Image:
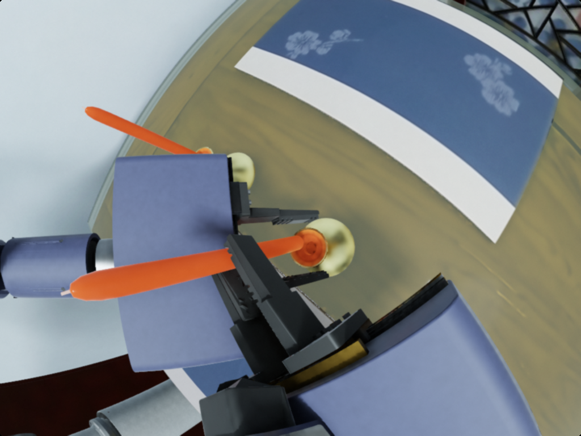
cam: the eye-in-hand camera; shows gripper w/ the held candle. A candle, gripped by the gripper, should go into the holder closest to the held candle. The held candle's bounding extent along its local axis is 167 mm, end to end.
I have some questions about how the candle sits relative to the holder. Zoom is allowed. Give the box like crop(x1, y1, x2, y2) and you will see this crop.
crop(260, 180, 360, 280)
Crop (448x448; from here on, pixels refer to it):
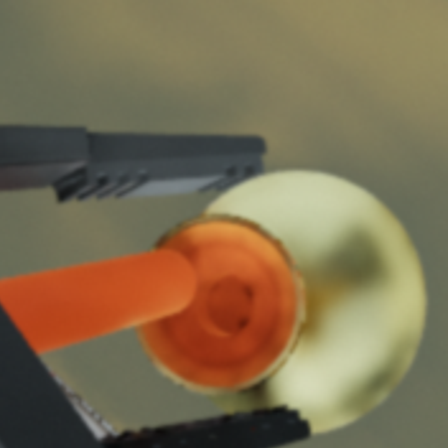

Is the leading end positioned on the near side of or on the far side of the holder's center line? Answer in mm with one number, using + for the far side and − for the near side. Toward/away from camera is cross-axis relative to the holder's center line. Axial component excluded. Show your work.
Leading end at (168, 280), holder at (215, 304)
Gap along the axis ≈ 18.2 mm
Pushed straight in, it lands at (199, 282)
Its miss has a component of 16.6 px to the far side
Scale that way ≈ 4.94 px/mm
Offset = 16.6 / 4.94 = 3.4 mm
Answer: 3.4

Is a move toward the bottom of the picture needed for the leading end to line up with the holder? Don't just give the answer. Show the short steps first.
Leading end at (168, 280), holder at (215, 304)
Gap along the axis ≈ 18.2 mm
Pushed straight in, it lands at (199, 282)
Its miss has a component of 22.2 px toward the top of the picture
Scale that way ≈ 5.16 px/mm
Offset = 22.2 / 5.16 = 4.3 mm
Answer: yes

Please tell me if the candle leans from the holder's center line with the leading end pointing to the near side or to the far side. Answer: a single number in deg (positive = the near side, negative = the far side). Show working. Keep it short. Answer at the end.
If it were straight, the candle would be seen about 19° from end-on
It's seen about 26° from end-on
Its tail end leans 26 - 19 = 7° to the far side, so its leading end points to the near side
Answer: 7
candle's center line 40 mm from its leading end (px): (53, 309)
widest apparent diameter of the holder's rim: 159 px
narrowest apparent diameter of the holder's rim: 151 px
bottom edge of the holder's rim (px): (214, 384)
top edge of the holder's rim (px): (216, 225)
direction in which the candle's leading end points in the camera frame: [0.45, -0.02, 0.89]
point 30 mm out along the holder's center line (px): (164, 305)
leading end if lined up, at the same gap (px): (186, 305)
